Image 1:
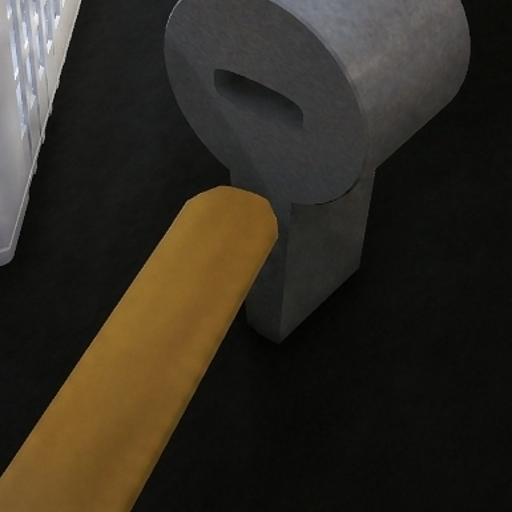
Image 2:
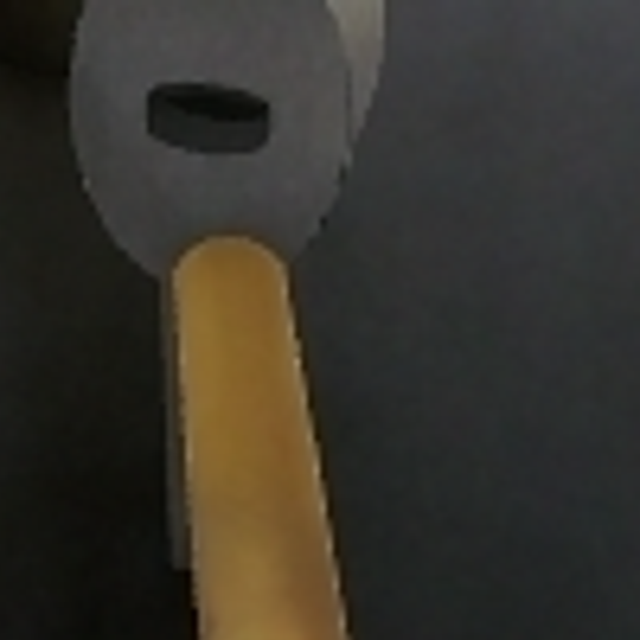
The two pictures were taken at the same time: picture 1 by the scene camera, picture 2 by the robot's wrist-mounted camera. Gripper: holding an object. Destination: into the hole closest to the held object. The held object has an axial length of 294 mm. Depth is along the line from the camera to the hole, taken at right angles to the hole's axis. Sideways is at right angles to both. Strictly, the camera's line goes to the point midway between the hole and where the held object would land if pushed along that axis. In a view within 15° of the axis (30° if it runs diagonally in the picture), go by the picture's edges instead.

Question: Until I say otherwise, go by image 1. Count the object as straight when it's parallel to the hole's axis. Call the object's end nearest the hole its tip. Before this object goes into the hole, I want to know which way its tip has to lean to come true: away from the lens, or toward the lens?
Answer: Toward the lens
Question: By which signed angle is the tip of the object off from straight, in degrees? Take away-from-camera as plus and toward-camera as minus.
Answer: +7°
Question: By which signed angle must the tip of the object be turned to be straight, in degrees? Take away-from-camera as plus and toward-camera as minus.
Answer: -7°
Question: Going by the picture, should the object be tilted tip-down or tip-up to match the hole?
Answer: tip-down
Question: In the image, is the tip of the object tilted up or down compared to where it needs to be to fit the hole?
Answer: up
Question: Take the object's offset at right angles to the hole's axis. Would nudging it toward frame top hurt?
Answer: No
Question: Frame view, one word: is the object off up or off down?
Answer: down
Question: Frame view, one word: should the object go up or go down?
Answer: up
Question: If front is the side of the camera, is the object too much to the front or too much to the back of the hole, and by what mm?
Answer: Too much to the back, 7 mm.
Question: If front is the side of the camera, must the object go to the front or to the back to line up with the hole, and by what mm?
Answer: To the front, 7 mm.
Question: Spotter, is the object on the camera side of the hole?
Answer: No
